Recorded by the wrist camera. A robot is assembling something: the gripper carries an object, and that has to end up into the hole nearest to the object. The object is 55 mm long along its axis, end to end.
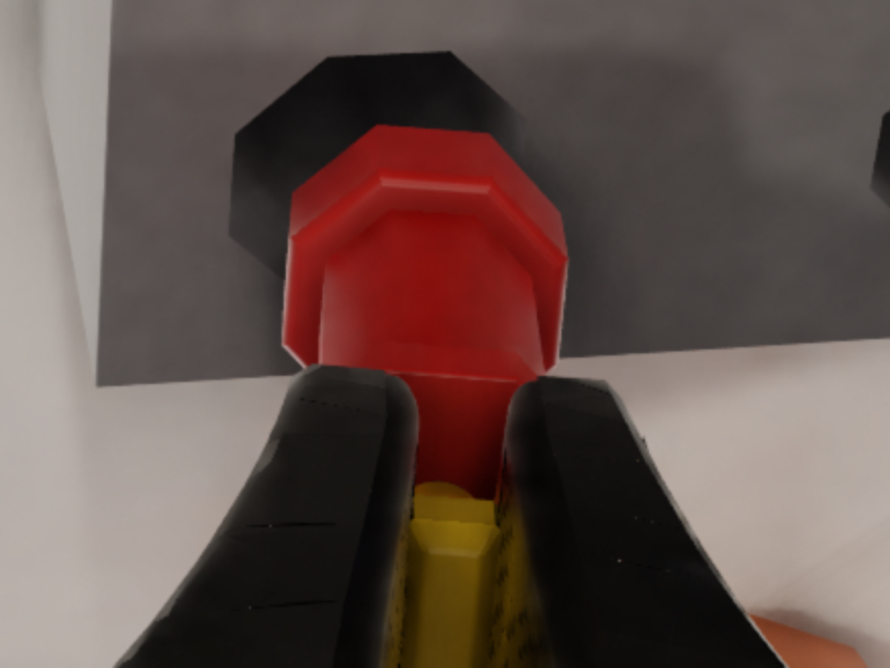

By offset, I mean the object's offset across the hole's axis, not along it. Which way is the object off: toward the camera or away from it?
Away from the camera, 2.6 mm.
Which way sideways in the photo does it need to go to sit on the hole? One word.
left
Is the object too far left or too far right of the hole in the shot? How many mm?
Right, 1.4 mm
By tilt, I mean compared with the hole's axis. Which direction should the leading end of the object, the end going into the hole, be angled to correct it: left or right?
left
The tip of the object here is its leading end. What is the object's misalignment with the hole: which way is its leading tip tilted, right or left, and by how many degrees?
Right, 6 degrees
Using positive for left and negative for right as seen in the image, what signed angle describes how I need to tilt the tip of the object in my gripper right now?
6°
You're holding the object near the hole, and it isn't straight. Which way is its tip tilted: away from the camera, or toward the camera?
away
